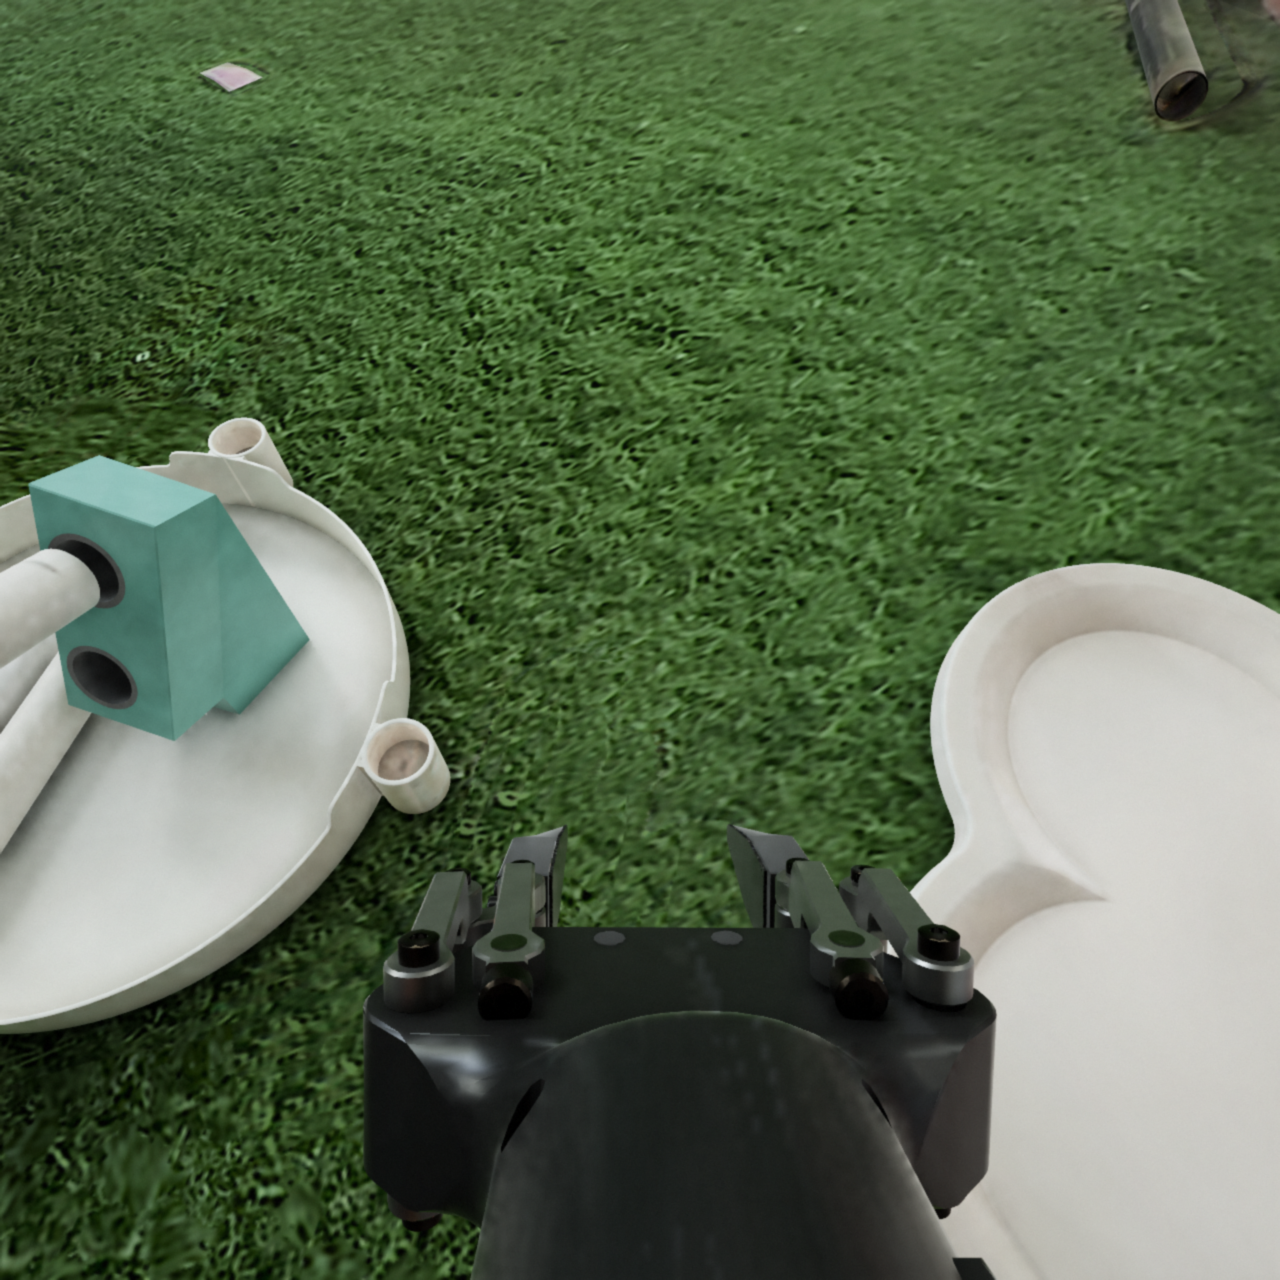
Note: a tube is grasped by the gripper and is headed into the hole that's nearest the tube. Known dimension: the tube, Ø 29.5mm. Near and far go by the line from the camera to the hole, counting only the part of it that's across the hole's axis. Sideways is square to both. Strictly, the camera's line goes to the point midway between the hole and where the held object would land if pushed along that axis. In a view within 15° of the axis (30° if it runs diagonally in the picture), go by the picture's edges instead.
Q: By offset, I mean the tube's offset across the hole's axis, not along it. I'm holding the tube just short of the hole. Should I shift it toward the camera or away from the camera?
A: I should shift it toward the camera.

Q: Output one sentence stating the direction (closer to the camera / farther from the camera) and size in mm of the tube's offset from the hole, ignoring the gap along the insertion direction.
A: The tube is 1.9 mm farther from the camera.
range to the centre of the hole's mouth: 42.1 cm

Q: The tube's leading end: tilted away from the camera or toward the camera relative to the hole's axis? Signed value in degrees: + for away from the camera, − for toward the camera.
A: 2.6
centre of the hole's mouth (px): [86, 571]
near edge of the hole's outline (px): [107, 560]
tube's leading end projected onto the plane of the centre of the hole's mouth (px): [82, 571]
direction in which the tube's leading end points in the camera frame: [0.13, -0.52, 0.84]

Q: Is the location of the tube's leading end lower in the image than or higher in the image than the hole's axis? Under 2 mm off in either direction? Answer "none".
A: none
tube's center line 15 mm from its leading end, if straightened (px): [37, 595]
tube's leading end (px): [67, 579]
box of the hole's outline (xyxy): [54, 540, 118, 602]
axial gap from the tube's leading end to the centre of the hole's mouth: 8.2 mm
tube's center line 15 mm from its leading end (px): [39, 596]

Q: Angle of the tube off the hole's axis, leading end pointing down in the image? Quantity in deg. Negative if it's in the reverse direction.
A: -1.9
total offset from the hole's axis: 2.2 mm
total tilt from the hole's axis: 3.2°
